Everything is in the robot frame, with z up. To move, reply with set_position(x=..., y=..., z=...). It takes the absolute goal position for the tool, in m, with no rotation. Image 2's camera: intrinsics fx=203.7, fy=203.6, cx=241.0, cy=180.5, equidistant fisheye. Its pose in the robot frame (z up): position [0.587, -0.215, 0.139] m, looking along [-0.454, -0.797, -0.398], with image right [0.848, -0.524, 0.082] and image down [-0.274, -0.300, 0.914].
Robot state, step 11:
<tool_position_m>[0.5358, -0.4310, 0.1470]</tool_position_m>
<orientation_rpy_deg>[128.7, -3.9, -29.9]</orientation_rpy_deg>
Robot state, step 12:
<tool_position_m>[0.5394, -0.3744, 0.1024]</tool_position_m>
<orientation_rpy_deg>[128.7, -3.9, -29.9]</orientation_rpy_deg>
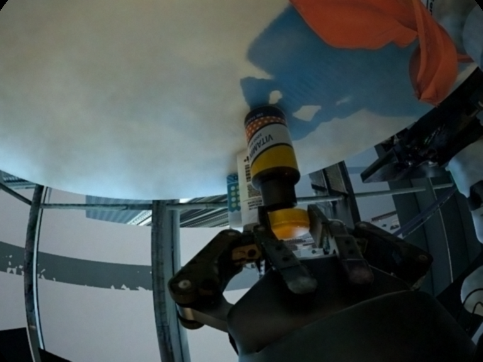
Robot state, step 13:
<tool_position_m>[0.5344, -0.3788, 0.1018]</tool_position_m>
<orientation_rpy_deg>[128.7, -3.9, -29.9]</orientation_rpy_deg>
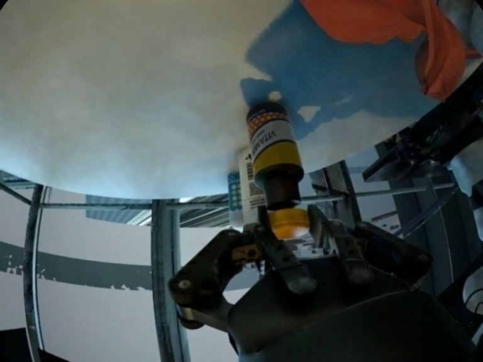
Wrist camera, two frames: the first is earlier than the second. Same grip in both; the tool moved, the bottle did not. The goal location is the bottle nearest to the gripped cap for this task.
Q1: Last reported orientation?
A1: [128.7, -3.9, -29.9]
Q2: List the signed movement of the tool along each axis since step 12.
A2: [-0.0050, -0.0044, -0.0006]
